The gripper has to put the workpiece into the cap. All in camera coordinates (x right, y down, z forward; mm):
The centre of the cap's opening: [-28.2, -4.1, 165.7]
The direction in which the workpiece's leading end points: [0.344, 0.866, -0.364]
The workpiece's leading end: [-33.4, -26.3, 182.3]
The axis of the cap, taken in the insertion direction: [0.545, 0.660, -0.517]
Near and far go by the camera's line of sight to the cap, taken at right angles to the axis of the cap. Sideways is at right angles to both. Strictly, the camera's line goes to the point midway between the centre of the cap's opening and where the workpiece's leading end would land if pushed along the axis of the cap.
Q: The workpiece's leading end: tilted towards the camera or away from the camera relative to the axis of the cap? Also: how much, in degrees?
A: Away, 11°

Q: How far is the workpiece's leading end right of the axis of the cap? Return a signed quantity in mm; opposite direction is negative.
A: +10.5

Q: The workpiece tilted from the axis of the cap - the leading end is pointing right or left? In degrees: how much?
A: Left, 16°
